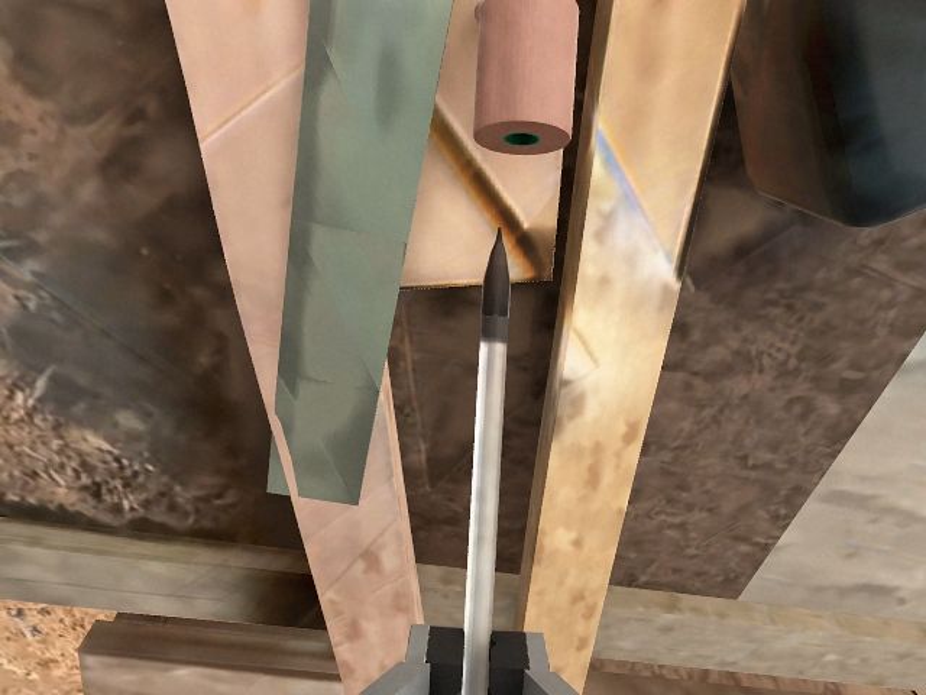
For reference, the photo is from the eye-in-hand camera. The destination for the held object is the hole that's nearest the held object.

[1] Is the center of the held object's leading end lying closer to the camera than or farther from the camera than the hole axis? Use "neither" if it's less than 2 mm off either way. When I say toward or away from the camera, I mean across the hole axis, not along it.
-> farther

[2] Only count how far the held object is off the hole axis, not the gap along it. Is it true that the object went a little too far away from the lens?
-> Yes

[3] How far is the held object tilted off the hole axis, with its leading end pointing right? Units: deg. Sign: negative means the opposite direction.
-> -0.2

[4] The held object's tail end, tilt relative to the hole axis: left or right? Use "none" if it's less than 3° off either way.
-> none

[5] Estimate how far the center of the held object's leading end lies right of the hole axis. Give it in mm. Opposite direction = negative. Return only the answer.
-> -5

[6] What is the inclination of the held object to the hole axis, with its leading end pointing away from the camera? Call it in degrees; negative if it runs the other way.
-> 3.3

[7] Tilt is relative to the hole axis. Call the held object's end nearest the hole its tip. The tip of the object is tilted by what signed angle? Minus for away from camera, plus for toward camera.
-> -3.3°
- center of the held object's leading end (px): (499, 227)
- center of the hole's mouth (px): (521, 139)
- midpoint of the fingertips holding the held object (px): (475, 647)
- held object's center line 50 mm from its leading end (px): (489, 409)
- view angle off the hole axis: 70.6°
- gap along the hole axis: 23 mm
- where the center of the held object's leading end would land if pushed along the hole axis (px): (504, 143)
